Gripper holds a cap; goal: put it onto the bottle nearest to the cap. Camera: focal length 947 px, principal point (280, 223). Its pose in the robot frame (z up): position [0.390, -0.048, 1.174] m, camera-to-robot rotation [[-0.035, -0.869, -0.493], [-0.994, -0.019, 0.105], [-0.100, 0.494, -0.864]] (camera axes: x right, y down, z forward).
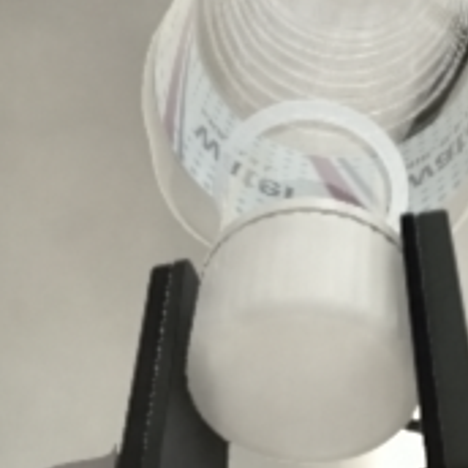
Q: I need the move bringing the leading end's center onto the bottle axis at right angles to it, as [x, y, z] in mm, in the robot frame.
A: [2.0, 1.4, 0.0]
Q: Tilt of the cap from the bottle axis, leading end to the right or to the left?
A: Left
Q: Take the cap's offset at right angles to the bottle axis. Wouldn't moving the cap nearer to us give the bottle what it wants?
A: Yes
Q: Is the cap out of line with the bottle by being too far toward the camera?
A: No
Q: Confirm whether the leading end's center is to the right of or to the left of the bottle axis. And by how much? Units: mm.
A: Right, 2 mm
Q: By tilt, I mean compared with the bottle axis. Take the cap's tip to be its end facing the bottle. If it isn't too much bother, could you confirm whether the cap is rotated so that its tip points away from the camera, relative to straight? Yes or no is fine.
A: No
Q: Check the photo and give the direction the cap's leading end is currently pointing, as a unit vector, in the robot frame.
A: [0.10, 0.04, -0.99]
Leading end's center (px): (309, 286)
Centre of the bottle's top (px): (301, 254)
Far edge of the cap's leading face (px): (297, 363)
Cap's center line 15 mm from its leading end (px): (305, 369)
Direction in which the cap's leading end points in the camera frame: [0.06, -0.58, 0.81]
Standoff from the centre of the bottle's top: 5 mm
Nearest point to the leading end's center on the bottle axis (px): (298, 273)
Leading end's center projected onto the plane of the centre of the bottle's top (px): (312, 266)
